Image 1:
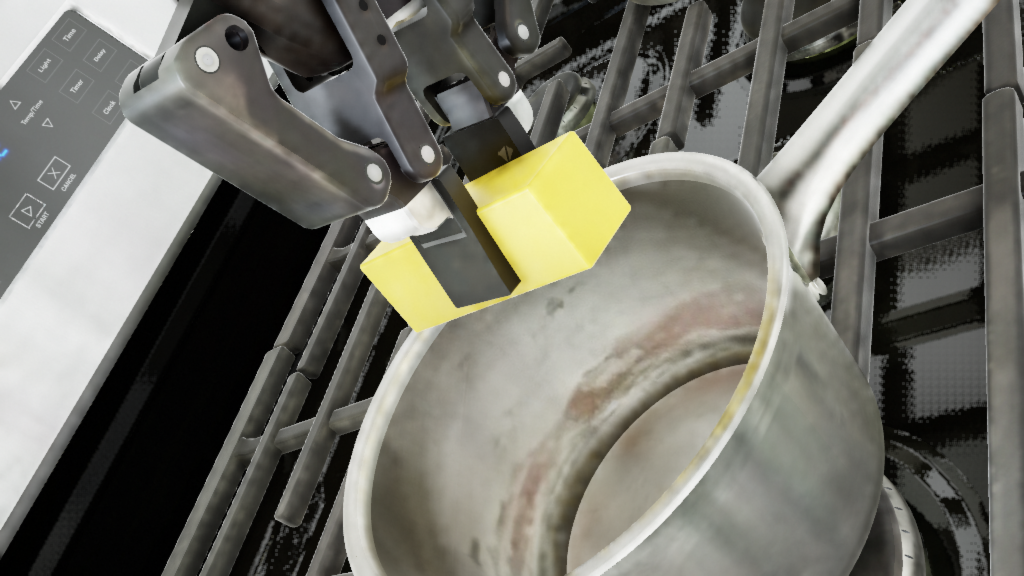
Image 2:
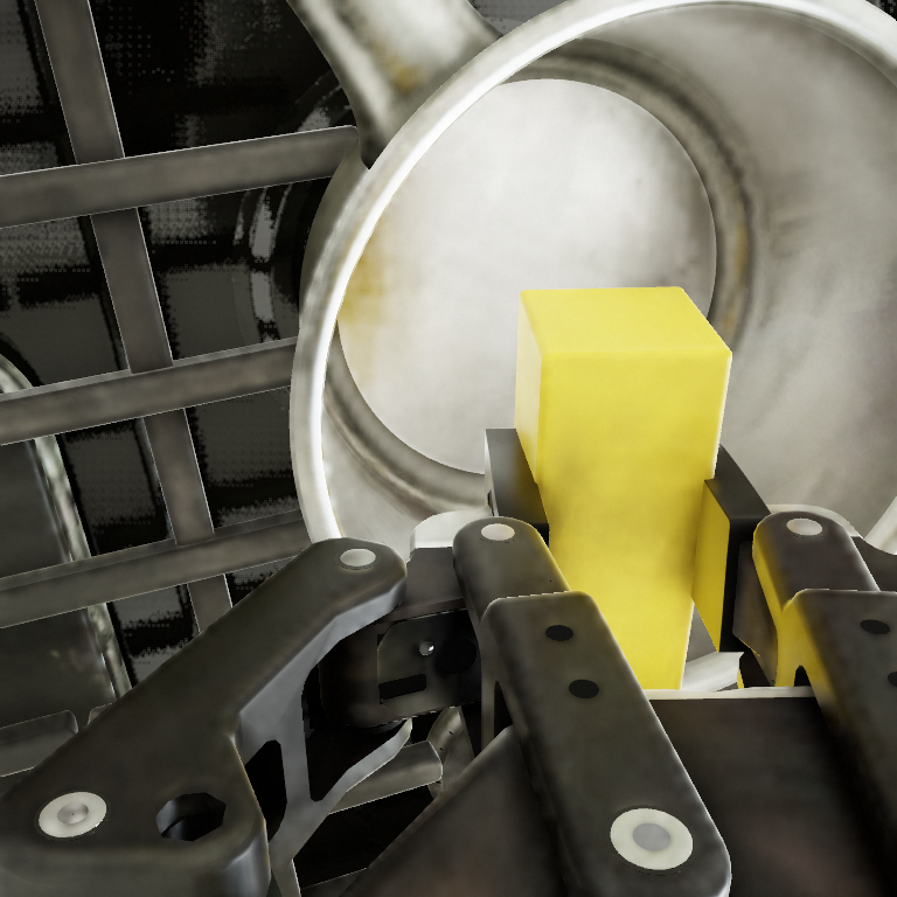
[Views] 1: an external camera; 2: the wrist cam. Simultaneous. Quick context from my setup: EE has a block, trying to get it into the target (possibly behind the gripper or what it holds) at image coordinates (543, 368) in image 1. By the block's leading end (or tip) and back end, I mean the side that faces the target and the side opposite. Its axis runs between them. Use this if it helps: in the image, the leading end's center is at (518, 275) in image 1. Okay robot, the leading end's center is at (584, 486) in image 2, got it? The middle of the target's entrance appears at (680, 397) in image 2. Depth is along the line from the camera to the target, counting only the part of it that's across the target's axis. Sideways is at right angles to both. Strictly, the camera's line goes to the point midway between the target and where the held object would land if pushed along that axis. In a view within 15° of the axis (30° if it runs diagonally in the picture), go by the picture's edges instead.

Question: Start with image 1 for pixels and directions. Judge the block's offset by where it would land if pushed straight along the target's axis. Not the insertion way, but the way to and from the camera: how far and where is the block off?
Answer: 23 mm too far from the camera

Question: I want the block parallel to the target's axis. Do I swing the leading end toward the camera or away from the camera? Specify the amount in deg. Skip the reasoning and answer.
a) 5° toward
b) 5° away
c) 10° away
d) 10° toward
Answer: c

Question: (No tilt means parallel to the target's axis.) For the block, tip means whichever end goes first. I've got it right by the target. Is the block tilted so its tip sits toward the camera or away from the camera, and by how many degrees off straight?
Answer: Tip toward the camera, 10°

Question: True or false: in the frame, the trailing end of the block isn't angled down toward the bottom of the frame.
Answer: True

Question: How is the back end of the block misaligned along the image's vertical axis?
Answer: Tilted up

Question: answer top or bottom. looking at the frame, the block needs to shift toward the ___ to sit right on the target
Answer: bottom

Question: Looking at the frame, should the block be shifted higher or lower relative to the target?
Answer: Lower
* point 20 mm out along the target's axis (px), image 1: (494, 327)
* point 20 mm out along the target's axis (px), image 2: (735, 439)
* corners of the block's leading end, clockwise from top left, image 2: (518, 287), (682, 284), (638, 647), (504, 652)
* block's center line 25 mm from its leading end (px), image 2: (612, 567)
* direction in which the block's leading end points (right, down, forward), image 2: [-0.06, -0.48, 0.87]
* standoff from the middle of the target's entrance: 13 mm
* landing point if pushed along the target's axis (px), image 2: (557, 455)
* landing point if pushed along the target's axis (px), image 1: (548, 301)
